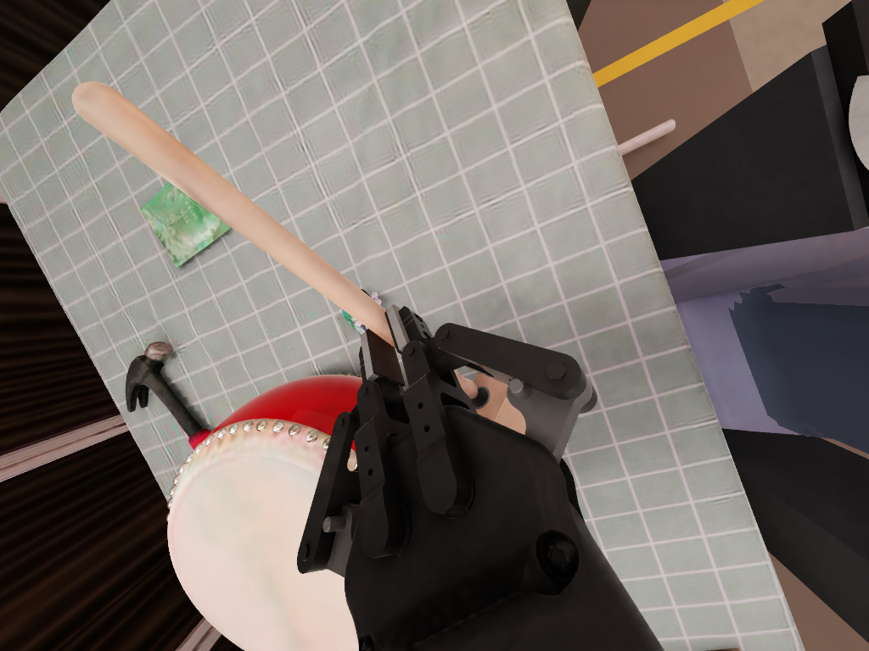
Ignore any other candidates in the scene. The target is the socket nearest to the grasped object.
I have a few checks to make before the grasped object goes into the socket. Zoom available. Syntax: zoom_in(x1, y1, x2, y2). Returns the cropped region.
zoom_in(420, 340, 520, 440)
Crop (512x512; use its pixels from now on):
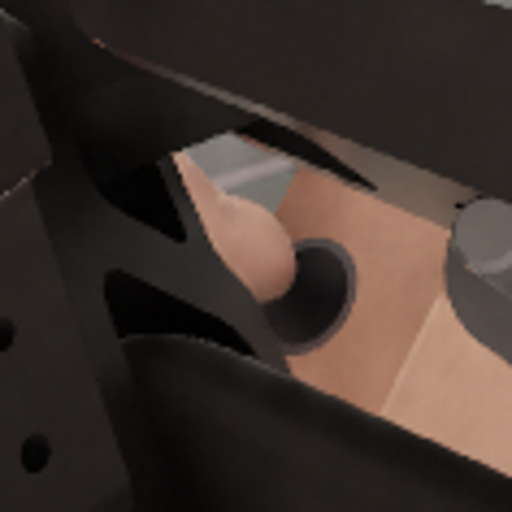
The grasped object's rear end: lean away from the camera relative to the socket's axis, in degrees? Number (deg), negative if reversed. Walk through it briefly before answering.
Leading end at (281, 280)
10 mm back along its center line: (242, 250)
If it were straight, that would be at (242, 251)
The difference has a component of 0.3 px further from the camera
At about 4.68 px/mm, that's 0.3 / 4.68 = 0.1 mm
Its rear end leans asin(0.1 / 10) = 1° that way, so its leading end points nearer to the camera
Final answer: 1
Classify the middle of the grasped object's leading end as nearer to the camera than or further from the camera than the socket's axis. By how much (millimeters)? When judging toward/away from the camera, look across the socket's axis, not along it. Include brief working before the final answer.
Leading end at (281, 280), socket at (303, 295)
Gap along the axis ≈ 1.6 mm
Pushed straight in, it lands at (286, 285)
Its miss has a component of 19.4 px further from the camera
Scale that way ≈ 4.87 px/mm
Offset = 19.4 / 4.87 = 4.0 mm
Final answer: 4.0 mm further
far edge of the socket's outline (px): (273, 272)
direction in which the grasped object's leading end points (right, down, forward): [0.66, 0.58, 0.48]
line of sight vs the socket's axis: 44°
